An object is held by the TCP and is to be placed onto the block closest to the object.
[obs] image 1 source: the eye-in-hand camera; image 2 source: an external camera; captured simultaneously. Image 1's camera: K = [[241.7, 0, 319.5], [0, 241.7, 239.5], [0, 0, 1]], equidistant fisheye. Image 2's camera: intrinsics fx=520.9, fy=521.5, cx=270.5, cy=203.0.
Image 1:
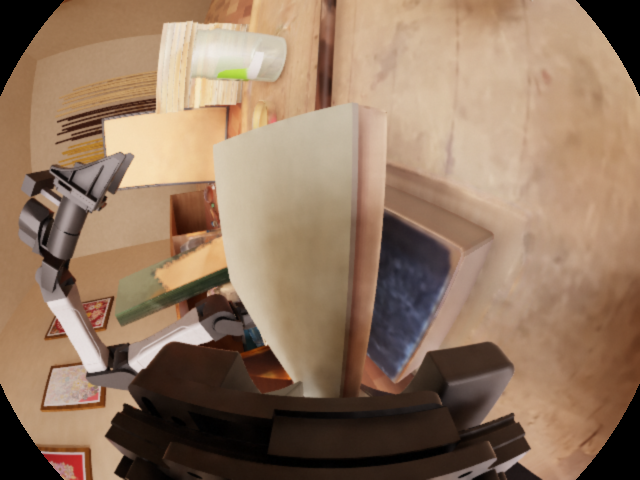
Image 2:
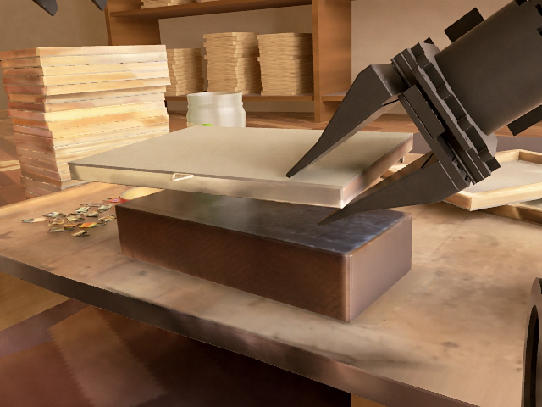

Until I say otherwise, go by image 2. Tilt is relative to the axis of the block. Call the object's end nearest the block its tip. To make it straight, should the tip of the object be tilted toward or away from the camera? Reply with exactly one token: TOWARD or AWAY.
TOWARD
